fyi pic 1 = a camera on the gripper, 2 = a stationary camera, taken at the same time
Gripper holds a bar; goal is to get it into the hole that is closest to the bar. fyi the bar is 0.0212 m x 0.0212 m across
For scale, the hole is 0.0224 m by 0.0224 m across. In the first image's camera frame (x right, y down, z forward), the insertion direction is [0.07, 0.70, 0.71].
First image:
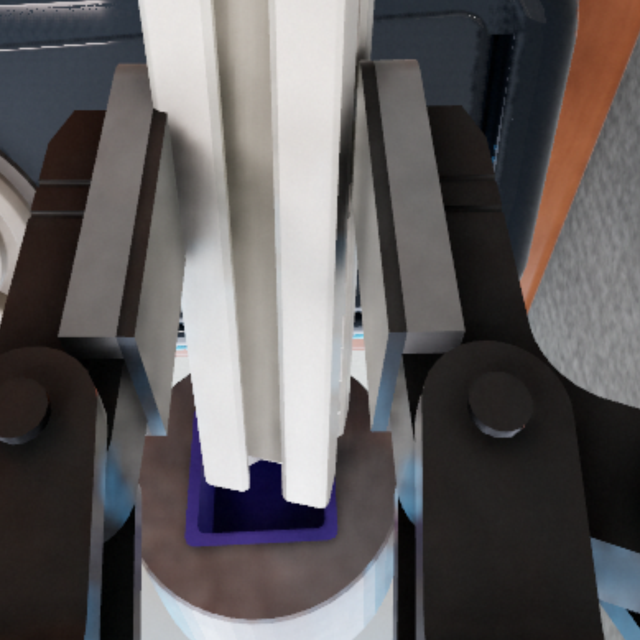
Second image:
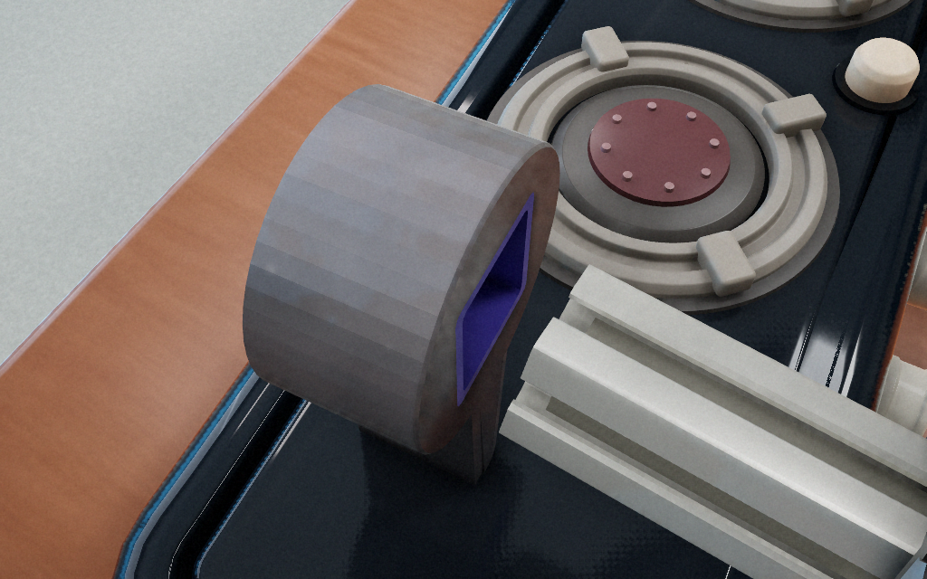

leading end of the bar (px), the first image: (279,440)
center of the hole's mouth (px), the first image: (261,468)
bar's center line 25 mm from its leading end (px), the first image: (276,349)
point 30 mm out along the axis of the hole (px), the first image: (243,383)
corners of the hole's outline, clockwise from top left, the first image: (204,415), (319,409), (325,527), (197,534)
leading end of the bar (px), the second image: (544,348)
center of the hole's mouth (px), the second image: (495,302)
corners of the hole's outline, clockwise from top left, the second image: (528,206), (521,289), (463,393), (462,318)
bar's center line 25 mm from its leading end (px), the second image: (695,431)
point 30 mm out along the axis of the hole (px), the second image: (679,377)
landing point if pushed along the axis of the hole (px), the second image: (483,323)
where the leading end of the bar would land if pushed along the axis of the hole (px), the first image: (284,466)
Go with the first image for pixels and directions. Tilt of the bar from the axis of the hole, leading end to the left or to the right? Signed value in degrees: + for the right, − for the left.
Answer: -5
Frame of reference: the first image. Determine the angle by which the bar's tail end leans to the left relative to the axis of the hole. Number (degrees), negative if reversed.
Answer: -5
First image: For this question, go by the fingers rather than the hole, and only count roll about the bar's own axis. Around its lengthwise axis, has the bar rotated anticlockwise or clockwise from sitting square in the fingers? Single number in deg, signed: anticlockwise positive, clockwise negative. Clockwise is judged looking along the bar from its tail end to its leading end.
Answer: -13
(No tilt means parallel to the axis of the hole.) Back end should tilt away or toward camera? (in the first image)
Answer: toward
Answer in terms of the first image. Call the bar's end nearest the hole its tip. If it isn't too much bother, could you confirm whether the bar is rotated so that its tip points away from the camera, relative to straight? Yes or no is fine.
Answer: No
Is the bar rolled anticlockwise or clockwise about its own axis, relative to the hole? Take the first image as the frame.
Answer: clockwise
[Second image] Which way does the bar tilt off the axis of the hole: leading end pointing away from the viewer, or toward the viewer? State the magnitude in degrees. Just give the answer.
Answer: 3° toward
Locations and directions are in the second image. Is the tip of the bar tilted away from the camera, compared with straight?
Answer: No
